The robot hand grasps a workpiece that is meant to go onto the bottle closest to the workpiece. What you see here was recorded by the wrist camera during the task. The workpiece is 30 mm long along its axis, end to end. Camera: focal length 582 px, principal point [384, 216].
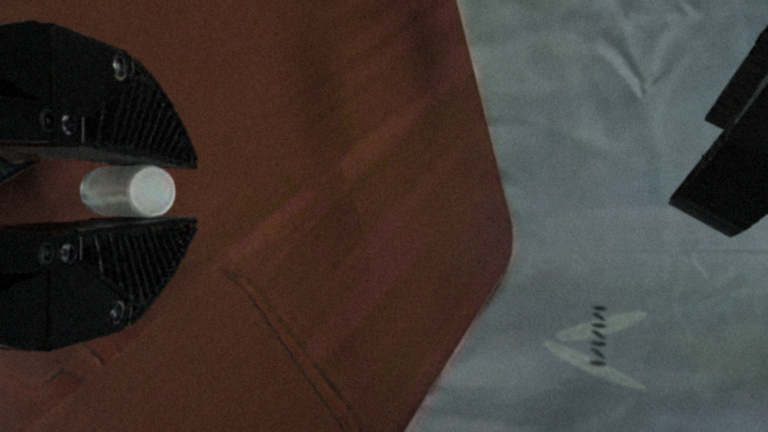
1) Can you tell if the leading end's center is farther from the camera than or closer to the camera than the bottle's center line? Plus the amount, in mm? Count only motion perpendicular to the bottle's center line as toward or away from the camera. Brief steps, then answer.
Leading end at [105, 191], bottle at [48, 141]
Gap along the axis ≈ 15.6 mm
Pushed straight on, it lands at [81, 191]
Its miss has a component of 27.5 px farther from the camera
Scale that way ≈ 3.03 px/mm
Offset = 27.5 / 3.03 = 9.1 mm
=> Farther, 9.1 mm
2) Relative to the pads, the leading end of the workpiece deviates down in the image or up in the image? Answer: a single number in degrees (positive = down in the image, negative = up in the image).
0
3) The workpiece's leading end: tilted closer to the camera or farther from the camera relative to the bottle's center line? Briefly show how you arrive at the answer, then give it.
If it were straight, the workpiece would be seen about 28° from end-on
It's seen about 25° from end-on
Its back end leans 28 - 25 = 3° closer to the camera, so its leading end points farther from the camera
=> Farther
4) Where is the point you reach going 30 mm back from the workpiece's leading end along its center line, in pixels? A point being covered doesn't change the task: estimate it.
[153, 191]
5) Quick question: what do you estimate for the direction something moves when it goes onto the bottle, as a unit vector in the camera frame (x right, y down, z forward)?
[-0.81, -0.02, 0.59]
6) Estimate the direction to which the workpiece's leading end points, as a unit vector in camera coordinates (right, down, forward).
[-0.78, -0.03, 0.63]
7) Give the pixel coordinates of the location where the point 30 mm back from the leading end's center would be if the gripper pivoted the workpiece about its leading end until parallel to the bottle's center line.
[157, 191]
